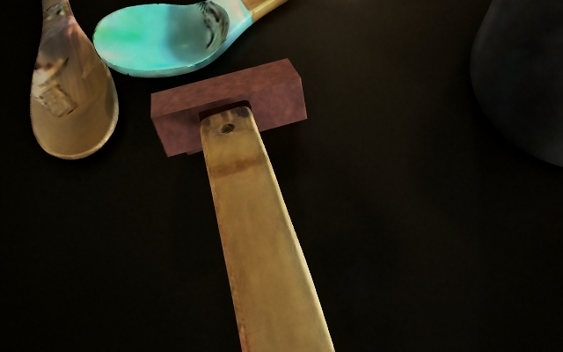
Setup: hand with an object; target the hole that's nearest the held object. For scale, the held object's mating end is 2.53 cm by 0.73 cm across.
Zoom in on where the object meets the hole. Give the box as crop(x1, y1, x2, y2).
crop(110, 70, 310, 270)
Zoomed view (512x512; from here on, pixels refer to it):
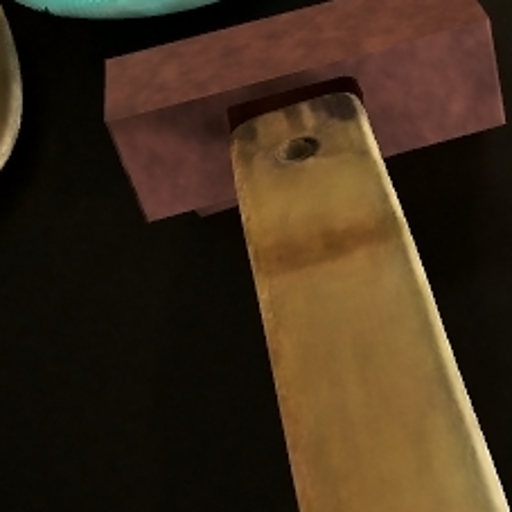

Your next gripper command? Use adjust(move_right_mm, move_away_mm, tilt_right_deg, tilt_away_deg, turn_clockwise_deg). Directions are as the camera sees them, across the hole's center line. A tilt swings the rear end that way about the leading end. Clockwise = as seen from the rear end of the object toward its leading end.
adjust(-0.1, 0.4, 1, -2, 3)

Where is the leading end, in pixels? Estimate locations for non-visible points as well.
x=295, y=115

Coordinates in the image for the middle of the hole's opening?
x=293, y=110

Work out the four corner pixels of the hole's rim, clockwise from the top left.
x=217, y=109, x=357, y=71, x=367, y=112, x=231, y=149

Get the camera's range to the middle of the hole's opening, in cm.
21.5 cm

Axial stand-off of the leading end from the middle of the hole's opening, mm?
3 mm

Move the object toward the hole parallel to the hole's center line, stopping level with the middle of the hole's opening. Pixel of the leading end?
x=293, y=108

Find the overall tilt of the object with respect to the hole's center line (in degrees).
2
